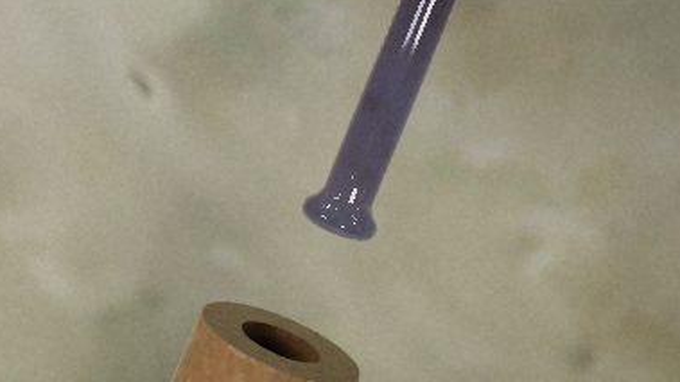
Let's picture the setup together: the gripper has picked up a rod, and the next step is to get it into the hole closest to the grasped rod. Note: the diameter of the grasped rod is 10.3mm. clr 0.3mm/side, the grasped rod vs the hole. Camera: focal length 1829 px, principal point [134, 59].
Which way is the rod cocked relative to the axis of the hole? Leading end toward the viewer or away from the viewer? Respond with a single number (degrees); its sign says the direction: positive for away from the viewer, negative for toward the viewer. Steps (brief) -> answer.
If it were straight, the rod would be seen about 76° from end-on
It's seen about 77° from end-on
Its rear end leans 77 - 76 = 1° away from the viewer, so its leading end points toward the viewer
Final answer: -1
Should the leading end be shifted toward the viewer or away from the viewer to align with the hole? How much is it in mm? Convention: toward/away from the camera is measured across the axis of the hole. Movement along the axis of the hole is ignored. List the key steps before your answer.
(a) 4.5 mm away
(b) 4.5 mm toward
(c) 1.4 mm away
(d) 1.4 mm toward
Leading end at [334, 229], hole at [280, 341]
Gap along the axis ≈ 15.5 mm
Pushed straight in, it lands at [290, 334]
Its miss has a component of 10.3 px away from the viewer
Scale that way ≈ 2.29 px/mm
Offset = 10.3 / 2.29 = 4.5 mm
Final answer: b
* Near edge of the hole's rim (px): [275, 354]
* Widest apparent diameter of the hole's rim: 86 px
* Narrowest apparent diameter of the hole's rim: 26 px
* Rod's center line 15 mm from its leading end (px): [377, 124]
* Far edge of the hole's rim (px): [285, 330]
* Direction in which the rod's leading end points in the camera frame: [-0.35, 0.92, 0.17]
